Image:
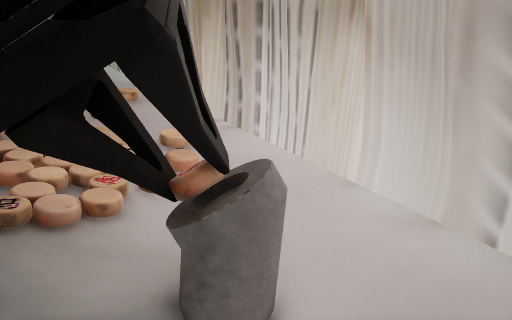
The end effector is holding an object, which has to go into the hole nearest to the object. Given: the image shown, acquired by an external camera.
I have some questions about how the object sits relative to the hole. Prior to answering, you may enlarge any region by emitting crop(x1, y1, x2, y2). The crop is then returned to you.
crop(130, 120, 290, 280)
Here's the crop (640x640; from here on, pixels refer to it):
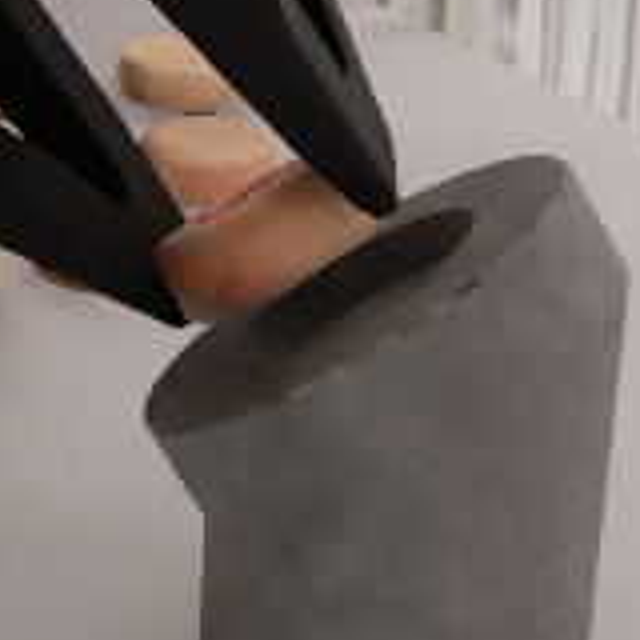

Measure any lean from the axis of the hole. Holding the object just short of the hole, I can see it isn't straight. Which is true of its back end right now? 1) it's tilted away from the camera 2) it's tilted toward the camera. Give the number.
1

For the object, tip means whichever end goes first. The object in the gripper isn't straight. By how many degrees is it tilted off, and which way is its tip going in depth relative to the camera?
5.9°, tip toward the camera

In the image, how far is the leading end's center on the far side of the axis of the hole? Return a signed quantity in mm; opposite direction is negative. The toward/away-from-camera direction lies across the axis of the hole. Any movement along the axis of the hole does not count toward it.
3.5

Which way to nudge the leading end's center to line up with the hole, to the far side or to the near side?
near side

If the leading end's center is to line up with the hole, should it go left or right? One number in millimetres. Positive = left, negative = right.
-4.5

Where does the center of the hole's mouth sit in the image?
[354, 284]

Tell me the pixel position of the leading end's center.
[297, 269]

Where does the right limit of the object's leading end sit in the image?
[398, 209]

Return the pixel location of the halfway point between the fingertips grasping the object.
[289, 241]

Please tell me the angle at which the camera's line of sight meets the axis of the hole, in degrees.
76.5 degrees

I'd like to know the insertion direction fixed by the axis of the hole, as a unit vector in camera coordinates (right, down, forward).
[0.49, 0.84, 0.22]

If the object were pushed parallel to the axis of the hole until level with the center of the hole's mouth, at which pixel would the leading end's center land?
[315, 299]
